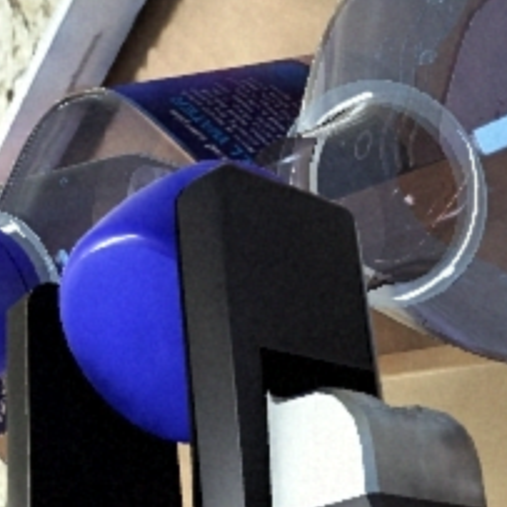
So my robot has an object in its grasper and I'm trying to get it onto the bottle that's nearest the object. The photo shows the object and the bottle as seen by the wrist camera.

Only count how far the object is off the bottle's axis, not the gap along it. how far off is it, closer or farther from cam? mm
farther, 6.0 mm
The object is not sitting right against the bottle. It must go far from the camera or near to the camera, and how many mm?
Near to the camera, by 6.0 mm.
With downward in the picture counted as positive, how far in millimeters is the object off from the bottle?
+1.9 mm
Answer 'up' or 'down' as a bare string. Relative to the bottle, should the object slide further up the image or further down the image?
up
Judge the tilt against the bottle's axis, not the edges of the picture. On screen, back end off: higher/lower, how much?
Lower, 12°
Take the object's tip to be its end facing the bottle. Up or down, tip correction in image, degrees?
Down 12°
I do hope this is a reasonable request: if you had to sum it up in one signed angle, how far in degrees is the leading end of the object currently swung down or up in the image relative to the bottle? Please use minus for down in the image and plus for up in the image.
+12°
